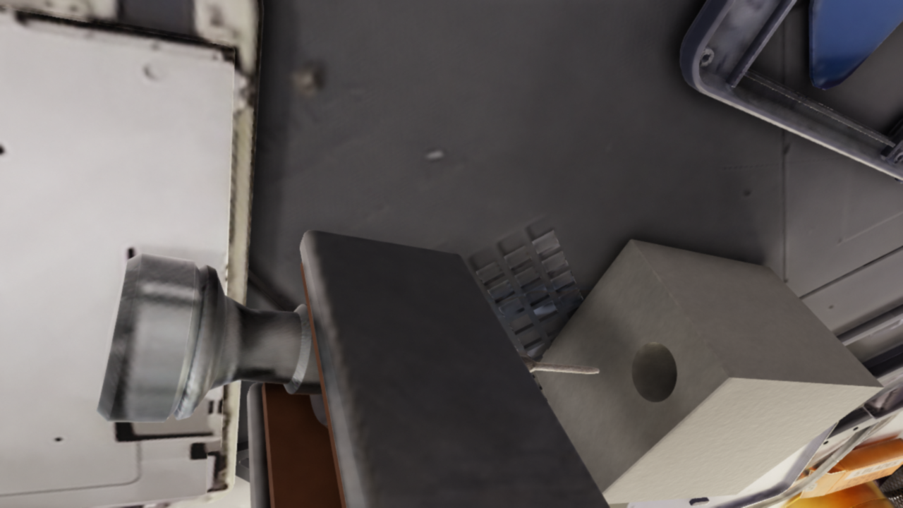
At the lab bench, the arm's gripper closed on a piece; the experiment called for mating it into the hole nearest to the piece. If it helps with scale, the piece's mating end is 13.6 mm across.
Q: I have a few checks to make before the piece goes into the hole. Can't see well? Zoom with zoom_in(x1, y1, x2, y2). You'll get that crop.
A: zoom_in(440, 158, 790, 508)
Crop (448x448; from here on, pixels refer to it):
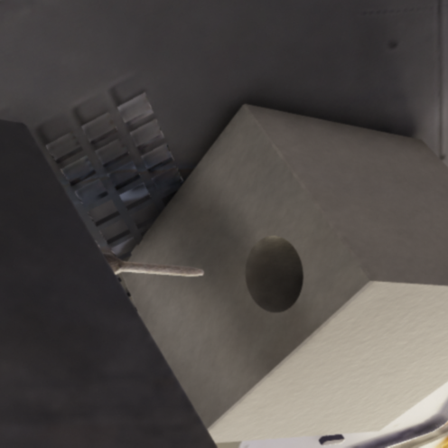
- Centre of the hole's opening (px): [272, 273]
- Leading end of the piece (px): [203, 272]
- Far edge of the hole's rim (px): [245, 272]
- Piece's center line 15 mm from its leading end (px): [137, 267]
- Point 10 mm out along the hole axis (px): [233, 271]
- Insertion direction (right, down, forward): [0.89, 0.14, 0.43]
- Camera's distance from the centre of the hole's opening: 14.5 cm
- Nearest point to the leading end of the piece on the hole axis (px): [184, 268]
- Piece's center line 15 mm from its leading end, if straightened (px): [131, 268]
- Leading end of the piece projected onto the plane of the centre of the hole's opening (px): [292, 278]

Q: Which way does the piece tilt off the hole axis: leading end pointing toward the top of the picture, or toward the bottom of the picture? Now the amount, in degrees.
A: Down, 1°

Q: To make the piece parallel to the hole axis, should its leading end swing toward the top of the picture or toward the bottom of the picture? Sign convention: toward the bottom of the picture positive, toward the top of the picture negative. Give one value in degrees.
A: -1

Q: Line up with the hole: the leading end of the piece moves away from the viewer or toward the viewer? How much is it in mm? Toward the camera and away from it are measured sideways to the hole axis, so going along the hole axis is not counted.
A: Away, 5 mm

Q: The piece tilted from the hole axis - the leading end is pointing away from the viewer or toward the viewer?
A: Away

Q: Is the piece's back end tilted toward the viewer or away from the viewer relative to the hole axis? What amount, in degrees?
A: Toward, 6°
